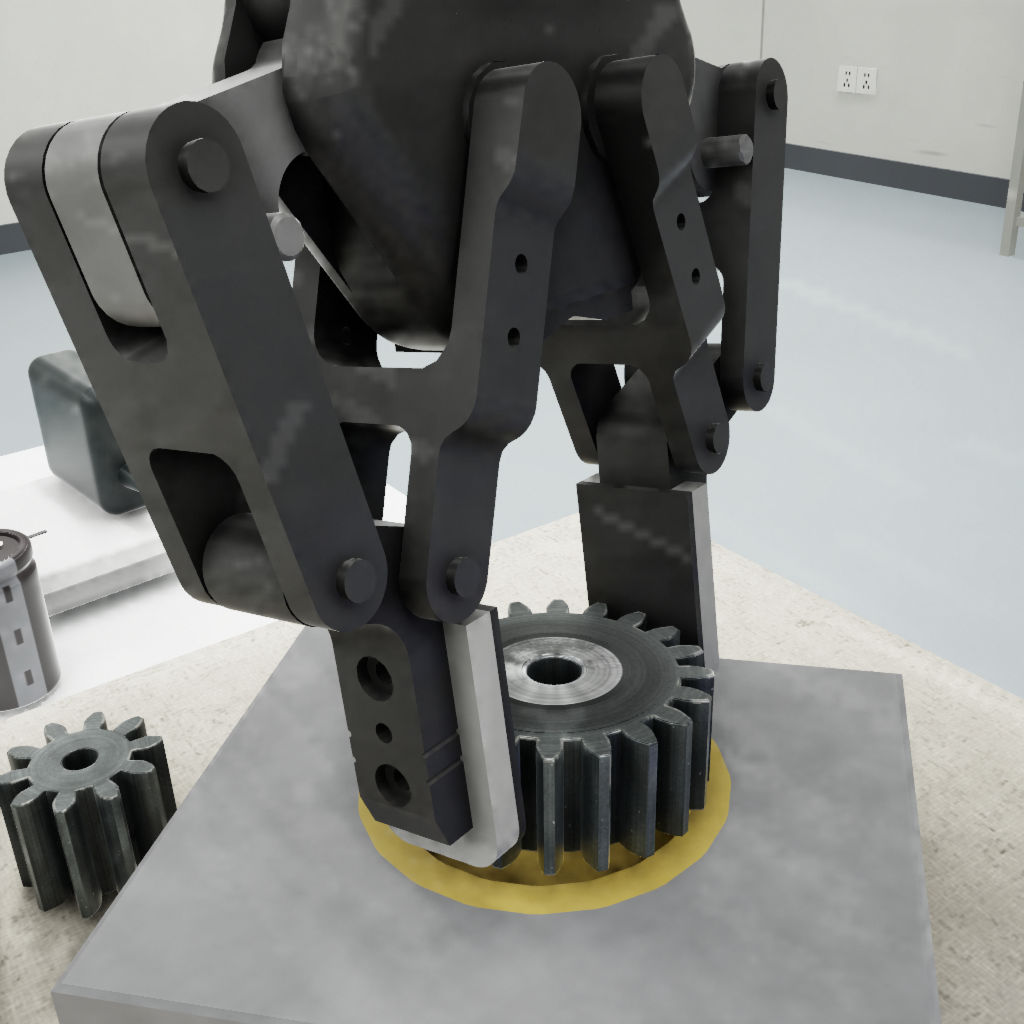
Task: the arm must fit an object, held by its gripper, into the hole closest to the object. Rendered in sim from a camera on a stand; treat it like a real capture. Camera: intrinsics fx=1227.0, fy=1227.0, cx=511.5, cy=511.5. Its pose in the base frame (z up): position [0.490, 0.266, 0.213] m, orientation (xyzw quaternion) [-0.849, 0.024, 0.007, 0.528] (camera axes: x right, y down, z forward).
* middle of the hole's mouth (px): (543, 777)
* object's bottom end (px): (554, 776)
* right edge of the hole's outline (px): (694, 774)
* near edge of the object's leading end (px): (558, 876)
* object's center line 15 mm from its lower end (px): (554, 697)
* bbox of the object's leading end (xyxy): [402, 697, 707, 875]
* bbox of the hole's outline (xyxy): [393, 691, 695, 885]
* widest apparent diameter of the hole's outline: 303 px
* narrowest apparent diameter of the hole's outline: 193 px
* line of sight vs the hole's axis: 52°
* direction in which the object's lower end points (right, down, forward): [0.02, 0.92, 0.38]
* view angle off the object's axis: 55°
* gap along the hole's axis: 3.3 mm
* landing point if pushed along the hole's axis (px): (555, 792)

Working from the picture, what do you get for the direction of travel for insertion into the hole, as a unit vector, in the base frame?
[0.00, 0.00, -1.00]

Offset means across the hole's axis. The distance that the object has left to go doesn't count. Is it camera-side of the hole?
Yes.

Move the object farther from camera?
Yes

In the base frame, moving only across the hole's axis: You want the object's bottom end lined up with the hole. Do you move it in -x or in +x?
-x

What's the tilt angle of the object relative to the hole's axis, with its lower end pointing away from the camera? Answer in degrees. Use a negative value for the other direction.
-4

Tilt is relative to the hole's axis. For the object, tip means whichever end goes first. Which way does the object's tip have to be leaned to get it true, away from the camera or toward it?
Away

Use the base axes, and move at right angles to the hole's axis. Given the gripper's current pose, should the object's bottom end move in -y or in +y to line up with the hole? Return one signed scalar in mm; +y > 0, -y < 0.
3.9

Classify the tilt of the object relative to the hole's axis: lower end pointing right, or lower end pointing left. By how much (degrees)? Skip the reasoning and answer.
1° left

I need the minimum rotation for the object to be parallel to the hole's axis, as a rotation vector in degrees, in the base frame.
[4, -1, 0]
